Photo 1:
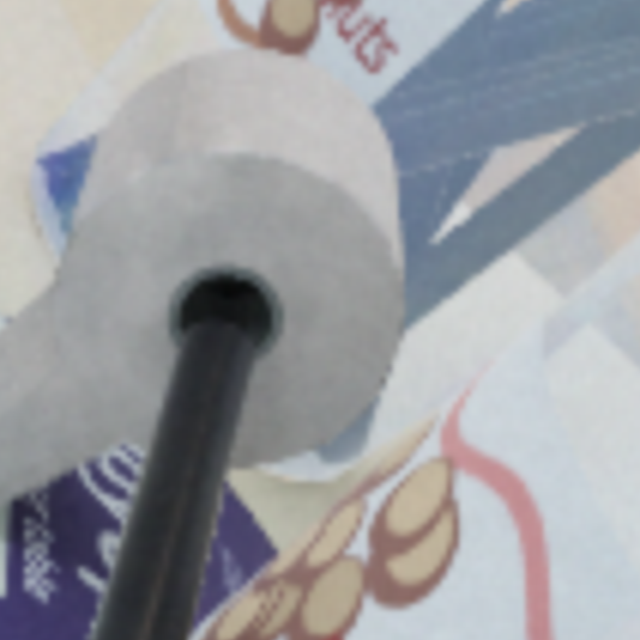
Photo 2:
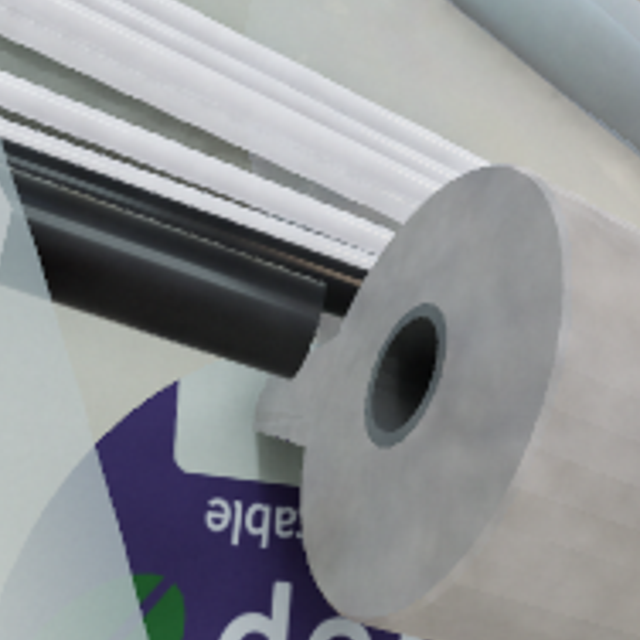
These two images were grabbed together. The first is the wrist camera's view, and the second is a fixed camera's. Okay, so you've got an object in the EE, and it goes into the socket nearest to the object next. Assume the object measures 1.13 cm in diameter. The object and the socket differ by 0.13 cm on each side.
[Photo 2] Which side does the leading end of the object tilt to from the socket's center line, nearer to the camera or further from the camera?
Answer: nearer
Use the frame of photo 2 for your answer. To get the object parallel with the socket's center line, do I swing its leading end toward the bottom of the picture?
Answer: yes
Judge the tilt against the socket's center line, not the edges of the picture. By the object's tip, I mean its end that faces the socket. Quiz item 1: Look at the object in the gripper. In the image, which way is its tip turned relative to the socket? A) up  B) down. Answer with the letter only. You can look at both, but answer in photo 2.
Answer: A
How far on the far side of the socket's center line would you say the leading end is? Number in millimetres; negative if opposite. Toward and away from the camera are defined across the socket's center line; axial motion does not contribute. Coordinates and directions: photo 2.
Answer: 0.5
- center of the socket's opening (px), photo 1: (224, 318)
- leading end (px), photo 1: (216, 354)
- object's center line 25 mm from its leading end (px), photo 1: (190, 448)
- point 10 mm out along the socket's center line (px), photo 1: (221, 348)
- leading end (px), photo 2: (305, 331)
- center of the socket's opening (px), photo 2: (402, 373)
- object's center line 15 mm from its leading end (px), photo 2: (172, 284)
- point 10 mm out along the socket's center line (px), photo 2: (325, 343)
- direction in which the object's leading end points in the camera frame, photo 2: [0.92, 0.34, 0.21]
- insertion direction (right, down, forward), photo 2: [0.88, 0.37, 0.31]
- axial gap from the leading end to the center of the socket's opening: 12.6 mm
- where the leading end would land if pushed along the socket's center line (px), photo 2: (402, 369)
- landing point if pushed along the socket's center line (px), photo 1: (220, 317)
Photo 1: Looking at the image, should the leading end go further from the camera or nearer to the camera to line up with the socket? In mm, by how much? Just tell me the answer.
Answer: 0.2 mm further
